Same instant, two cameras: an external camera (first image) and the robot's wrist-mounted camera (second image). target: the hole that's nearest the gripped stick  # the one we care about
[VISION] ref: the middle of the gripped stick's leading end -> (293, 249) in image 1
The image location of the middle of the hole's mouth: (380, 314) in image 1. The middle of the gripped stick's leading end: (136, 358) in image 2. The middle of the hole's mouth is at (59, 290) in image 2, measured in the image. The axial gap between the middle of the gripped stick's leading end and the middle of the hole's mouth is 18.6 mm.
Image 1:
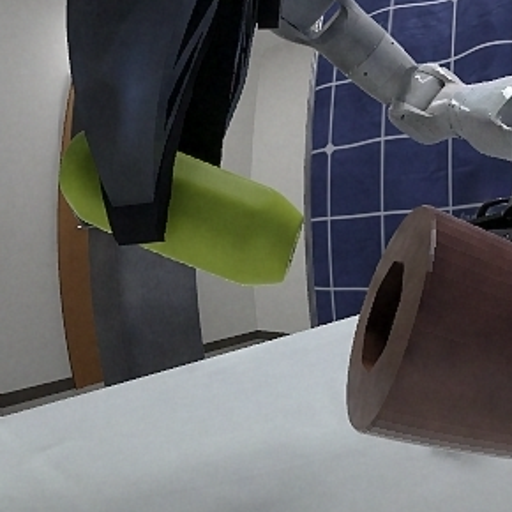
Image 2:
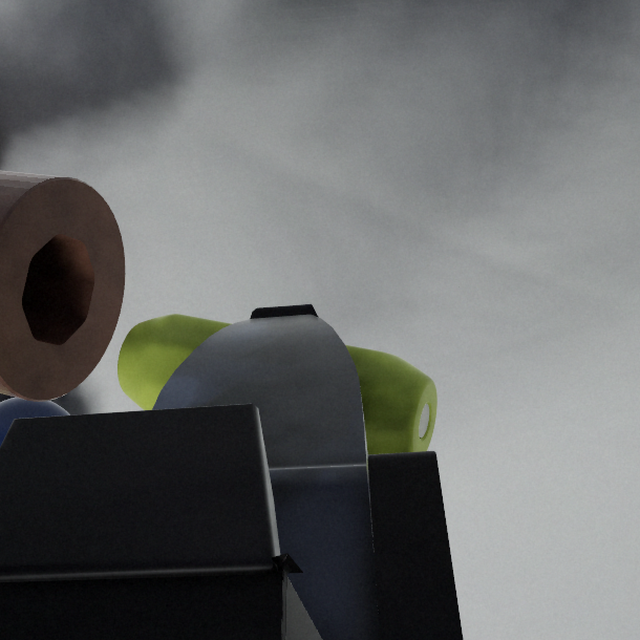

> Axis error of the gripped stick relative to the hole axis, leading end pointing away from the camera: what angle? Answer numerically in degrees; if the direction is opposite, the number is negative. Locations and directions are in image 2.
-4

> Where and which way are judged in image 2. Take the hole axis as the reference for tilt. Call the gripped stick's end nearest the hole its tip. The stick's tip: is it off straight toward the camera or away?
Toward, by 4°.

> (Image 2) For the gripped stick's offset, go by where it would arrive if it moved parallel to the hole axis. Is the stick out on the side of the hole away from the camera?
Yes

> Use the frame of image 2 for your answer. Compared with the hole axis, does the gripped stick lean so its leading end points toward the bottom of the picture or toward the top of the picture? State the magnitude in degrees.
0°

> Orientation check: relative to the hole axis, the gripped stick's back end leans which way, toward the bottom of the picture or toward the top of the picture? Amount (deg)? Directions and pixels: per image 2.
0°

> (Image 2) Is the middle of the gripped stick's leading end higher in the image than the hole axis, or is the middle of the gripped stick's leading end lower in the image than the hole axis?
Lower

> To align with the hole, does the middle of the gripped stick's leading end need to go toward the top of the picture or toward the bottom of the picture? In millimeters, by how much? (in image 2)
9.6 mm up
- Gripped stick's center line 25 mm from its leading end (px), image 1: (179, 206)
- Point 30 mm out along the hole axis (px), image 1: (223, 254)
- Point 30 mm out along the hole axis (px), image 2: (195, 314)
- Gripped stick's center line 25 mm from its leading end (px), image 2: (263, 386)
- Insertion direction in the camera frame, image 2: [-0.81, -0.11, 0.58]
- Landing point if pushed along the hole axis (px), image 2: (55, 341)
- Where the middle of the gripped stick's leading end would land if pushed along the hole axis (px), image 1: (381, 283)

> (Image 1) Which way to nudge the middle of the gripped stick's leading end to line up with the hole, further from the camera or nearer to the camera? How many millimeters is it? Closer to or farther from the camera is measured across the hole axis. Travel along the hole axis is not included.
8.1 mm nearer

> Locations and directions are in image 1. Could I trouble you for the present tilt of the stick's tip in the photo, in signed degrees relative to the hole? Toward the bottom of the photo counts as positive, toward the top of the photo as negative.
-2°

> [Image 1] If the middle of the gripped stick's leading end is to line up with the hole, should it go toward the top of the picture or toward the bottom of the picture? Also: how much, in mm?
5.5 mm down

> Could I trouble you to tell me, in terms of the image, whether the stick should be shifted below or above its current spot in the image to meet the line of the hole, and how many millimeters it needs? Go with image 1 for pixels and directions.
Below, 5.5 mm
